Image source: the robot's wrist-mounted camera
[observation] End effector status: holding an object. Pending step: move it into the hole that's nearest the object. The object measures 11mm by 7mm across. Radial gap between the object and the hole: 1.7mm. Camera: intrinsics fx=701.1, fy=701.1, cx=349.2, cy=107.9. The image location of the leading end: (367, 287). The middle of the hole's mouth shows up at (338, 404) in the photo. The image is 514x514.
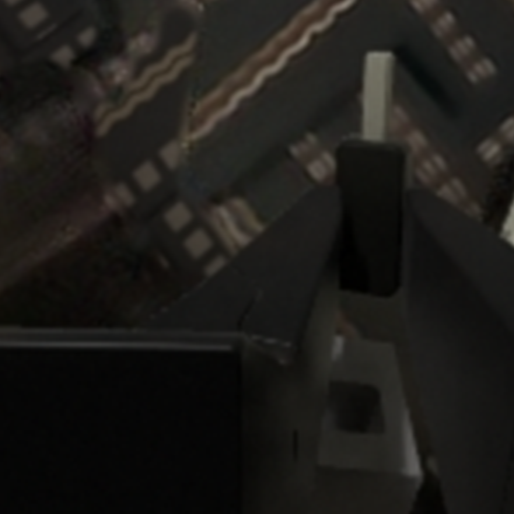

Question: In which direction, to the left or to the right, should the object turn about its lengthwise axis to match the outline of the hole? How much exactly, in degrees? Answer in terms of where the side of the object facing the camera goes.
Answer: Right, 25.3°

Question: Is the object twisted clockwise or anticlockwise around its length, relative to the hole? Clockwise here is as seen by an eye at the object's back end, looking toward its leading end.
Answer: Clockwise

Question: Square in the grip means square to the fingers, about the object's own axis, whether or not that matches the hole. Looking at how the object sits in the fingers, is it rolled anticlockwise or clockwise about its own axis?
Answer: Clockwise

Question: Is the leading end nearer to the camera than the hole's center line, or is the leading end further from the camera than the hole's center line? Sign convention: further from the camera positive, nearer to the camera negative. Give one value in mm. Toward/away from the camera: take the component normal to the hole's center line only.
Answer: +7.7

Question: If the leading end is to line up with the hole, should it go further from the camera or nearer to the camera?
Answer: Nearer

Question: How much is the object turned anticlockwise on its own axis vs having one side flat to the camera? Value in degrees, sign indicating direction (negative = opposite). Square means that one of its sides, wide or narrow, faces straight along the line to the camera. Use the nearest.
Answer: -15.5

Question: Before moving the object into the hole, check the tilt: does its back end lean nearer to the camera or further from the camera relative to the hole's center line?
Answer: Further

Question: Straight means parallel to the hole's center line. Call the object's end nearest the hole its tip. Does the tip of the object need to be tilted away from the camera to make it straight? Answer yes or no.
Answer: yes

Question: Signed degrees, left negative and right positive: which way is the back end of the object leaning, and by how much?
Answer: -13.0°

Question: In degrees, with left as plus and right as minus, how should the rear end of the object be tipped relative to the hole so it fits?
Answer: -13.0°
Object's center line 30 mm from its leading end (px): (376, 99)
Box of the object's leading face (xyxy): [327, 274, 406, 302]
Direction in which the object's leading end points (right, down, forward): [-0.04, 0.99, 0.15]
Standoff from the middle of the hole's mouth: 16.8 mm
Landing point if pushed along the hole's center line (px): (343, 370)
